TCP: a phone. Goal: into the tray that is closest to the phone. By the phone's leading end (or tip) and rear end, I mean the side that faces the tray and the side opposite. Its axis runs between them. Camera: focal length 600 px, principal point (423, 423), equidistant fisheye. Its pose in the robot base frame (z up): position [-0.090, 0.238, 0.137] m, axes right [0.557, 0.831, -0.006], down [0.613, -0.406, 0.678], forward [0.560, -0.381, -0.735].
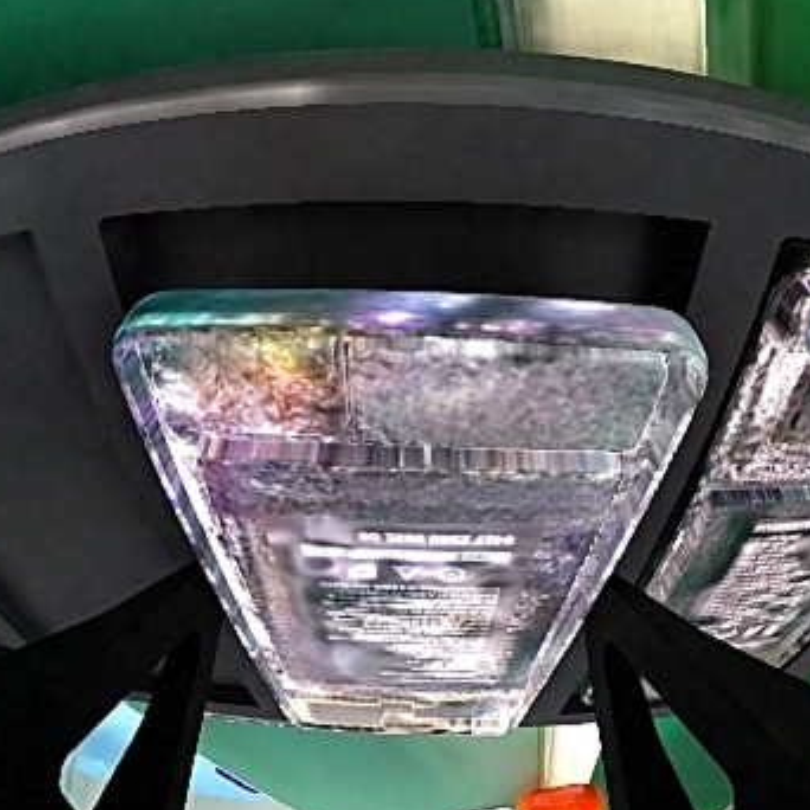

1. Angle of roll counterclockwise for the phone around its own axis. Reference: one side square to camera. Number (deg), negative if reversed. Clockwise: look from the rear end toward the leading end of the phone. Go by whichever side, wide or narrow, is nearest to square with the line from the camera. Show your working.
Across its leading end, its midline runs from (239, 601) to (569, 612)
Square to the camera, that would run from (238, 600) to (569, 612)
So it's rolled about 0°
Final answer: 0
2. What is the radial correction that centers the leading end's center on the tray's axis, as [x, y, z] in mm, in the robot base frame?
[-0.2, -0.1, 0.0]
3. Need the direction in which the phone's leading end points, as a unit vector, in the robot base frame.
[-0.05, 0.04, -1.00]
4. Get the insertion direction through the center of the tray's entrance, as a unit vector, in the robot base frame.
[0.00, 0.00, -1.00]
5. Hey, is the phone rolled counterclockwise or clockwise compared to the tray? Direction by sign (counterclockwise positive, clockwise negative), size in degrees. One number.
-1
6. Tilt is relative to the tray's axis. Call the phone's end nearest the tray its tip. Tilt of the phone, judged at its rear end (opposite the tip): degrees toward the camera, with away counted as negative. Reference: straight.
-3°
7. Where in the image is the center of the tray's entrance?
(403, 585)
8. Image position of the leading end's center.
(404, 611)
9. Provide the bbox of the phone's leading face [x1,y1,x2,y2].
[116, 287, 708, 714]
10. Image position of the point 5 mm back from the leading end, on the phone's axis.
(403, 631)
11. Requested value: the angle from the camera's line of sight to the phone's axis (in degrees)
64
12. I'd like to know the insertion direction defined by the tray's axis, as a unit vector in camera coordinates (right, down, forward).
[0.01, -0.68, 0.74]
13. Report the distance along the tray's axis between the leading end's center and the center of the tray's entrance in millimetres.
6.6 mm
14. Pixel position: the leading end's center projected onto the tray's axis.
(403, 611)
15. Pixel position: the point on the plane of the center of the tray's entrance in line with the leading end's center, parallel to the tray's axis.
(404, 586)
